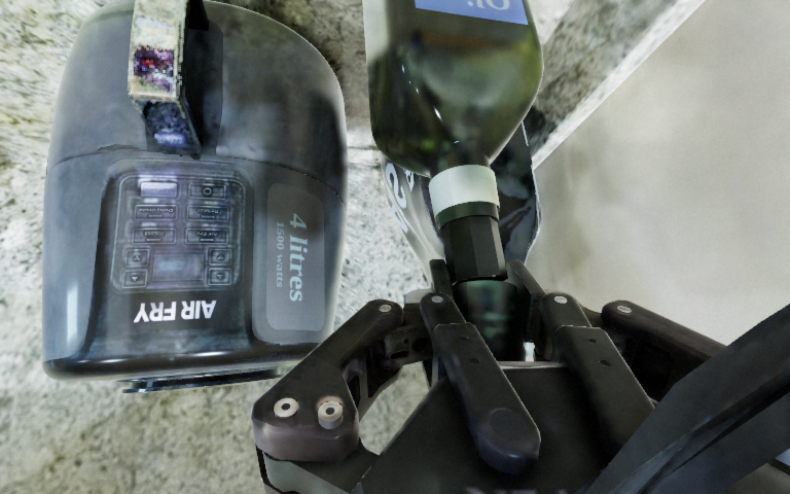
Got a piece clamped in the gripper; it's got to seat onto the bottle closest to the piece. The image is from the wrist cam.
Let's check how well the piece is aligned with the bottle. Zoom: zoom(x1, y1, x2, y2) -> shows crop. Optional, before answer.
zoom(410, 230, 540, 360)
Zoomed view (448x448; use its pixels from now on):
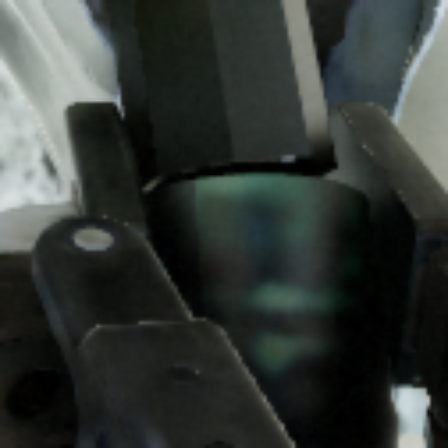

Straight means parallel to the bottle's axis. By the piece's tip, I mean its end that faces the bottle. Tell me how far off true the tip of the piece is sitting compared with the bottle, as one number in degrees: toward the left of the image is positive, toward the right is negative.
-4°

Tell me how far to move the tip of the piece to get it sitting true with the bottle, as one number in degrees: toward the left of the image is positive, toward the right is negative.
4°

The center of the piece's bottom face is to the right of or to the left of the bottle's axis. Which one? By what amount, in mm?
0.3 mm right

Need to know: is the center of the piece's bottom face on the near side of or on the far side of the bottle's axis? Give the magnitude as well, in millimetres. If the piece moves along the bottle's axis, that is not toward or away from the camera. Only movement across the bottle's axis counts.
Can't tell exactly from this view: somewhere between 5.0 mm to the near side and 5.0 mm to the far side. A closer look or another angle would help.

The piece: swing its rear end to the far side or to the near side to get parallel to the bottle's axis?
far side

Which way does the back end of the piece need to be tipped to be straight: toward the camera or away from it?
The back end needs to be tipped away from the camera.

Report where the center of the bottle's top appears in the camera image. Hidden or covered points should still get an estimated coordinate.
[233, 181]

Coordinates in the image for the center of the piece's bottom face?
[241, 211]

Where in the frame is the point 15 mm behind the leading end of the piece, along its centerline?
[251, 330]

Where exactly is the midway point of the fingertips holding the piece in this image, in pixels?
[216, 167]

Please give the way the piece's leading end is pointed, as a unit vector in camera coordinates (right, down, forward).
[0.01, -0.92, 0.40]

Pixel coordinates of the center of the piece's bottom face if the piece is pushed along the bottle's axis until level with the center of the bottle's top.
[236, 180]
